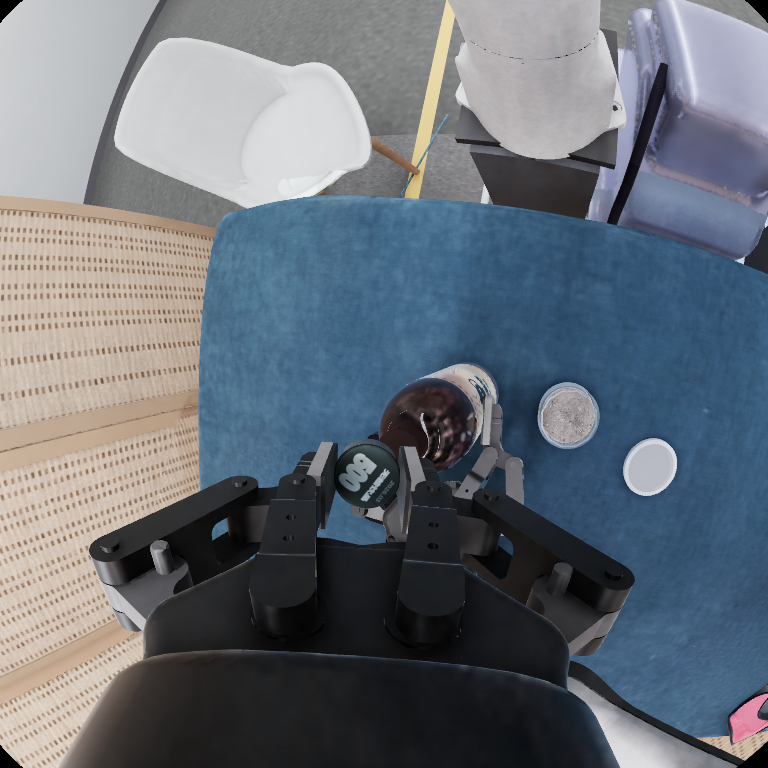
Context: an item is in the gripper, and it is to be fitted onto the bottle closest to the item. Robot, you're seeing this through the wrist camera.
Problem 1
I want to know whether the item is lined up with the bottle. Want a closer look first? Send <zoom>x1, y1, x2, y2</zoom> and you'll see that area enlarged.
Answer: <zoom>290, 380, 440, 530</zoom>
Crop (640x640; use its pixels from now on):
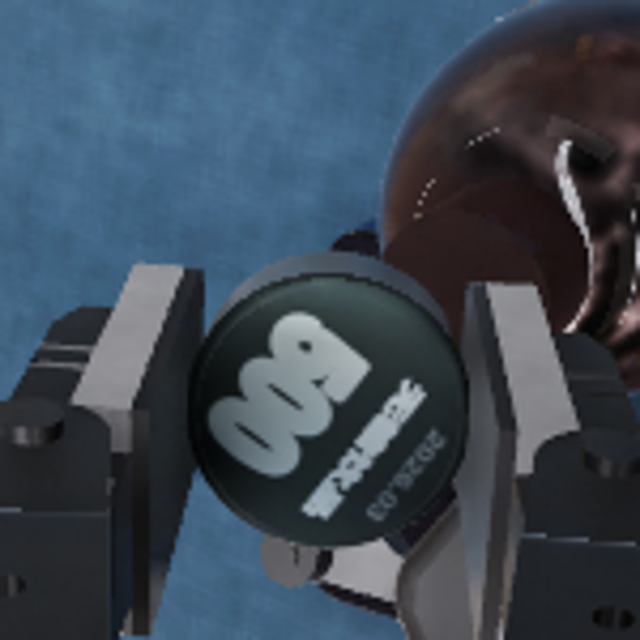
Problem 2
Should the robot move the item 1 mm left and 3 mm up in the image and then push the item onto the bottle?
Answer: No. That move goes the wrong way. Tilt the item's tail end 26 degrees left and 8 degrees down in the image, pivoting on its leading end. Move the item 1 mm left and 3 mm down in the image. Then push it straight on.
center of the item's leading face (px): [331, 379]
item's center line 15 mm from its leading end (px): [328, 415]
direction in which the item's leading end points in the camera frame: [-0.03, 0.00, 1.00]
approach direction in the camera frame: [0.42, -0.13, 0.90]
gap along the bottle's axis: 37 mm
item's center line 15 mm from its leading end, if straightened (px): [261, 430]
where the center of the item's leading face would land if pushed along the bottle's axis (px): [465, 280]
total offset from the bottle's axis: 3 mm
